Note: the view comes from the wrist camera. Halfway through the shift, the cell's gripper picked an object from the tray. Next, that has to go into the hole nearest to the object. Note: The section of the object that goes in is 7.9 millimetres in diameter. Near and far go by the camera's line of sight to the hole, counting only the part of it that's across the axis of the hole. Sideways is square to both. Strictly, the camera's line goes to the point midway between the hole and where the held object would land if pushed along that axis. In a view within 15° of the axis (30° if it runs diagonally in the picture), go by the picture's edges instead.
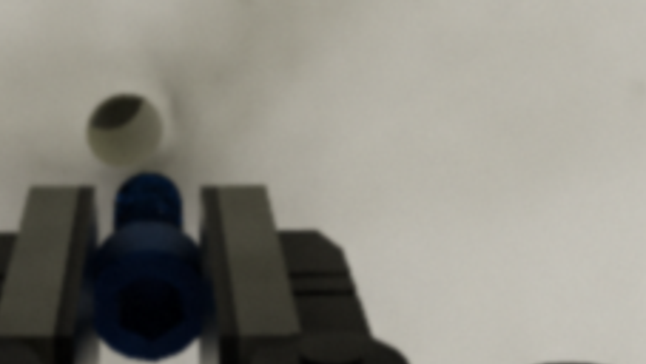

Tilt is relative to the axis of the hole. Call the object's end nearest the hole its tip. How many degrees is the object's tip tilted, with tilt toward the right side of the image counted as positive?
9°
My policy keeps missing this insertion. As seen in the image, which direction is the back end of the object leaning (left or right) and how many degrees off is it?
Left, 9 degrees
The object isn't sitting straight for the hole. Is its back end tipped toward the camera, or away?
Toward
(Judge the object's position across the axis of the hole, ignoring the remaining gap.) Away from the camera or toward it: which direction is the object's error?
Away from the camera.
